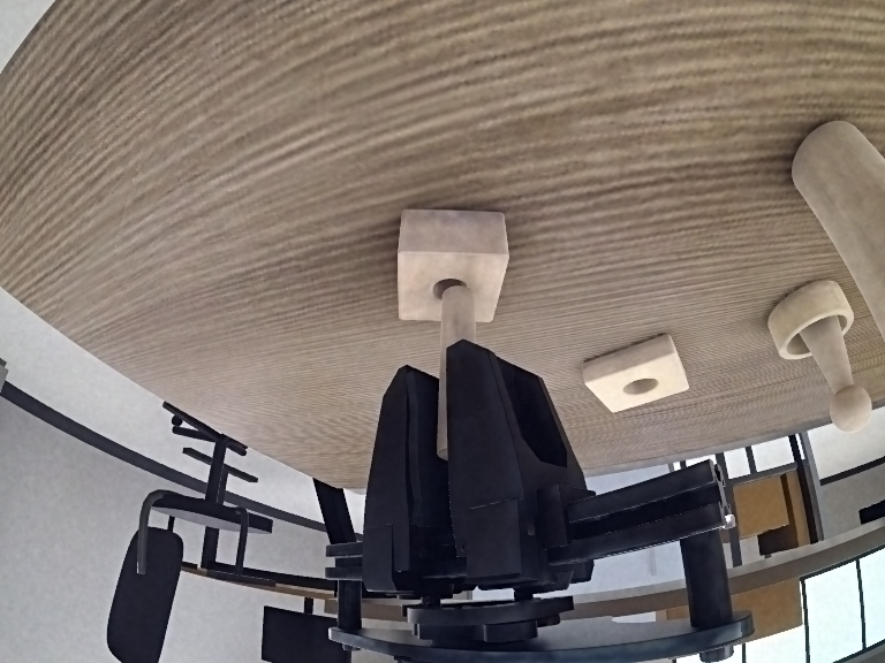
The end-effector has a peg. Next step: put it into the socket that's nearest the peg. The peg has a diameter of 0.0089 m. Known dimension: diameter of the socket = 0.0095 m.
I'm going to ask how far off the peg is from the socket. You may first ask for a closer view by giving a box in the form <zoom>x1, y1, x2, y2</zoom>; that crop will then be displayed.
<zoom>420, 240, 540, 360</zoom>
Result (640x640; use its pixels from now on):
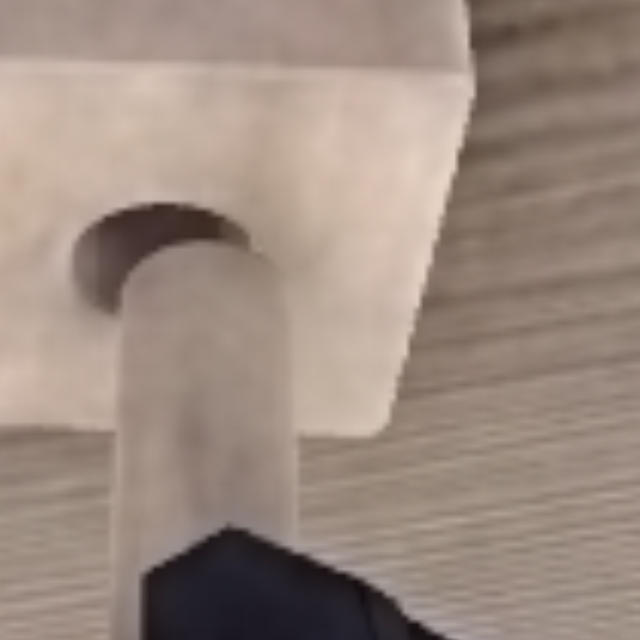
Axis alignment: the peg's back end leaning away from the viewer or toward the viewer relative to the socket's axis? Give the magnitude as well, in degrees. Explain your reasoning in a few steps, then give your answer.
If it were straight, the peg would be seen about 52° from end-on
It's seen about 48° from end-on
Its back end leans 52 - 48 = 4° toward the viewer, so its leading end points away from the viewer
Final answer: 4° toward
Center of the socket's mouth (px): (164, 269)
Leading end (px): (205, 292)
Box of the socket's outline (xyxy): [72, 209, 257, 326]
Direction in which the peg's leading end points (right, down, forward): [0.03, -0.79, 0.61]
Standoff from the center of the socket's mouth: 1.6 mm
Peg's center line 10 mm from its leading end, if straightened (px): (208, 453)
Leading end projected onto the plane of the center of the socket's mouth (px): (205, 268)
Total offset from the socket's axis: 2.1 mm
